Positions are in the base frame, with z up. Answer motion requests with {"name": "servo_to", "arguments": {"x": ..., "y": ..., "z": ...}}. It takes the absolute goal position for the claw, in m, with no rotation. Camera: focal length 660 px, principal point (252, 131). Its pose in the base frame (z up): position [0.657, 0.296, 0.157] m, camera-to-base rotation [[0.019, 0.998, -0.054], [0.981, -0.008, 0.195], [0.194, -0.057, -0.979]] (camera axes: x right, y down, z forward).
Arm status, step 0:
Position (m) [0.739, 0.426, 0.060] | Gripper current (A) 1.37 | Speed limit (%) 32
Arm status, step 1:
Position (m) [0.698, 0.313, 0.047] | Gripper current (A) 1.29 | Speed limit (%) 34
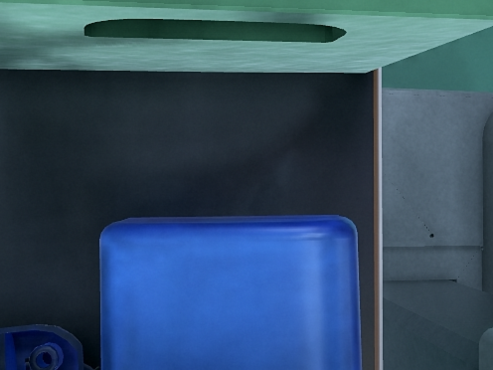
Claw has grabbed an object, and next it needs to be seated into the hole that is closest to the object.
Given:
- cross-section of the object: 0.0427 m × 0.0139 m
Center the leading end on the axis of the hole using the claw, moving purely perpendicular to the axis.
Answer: {"name": "servo_to", "arguments": {"x": 0.698, "y": 0.313, "z": 0.047}}
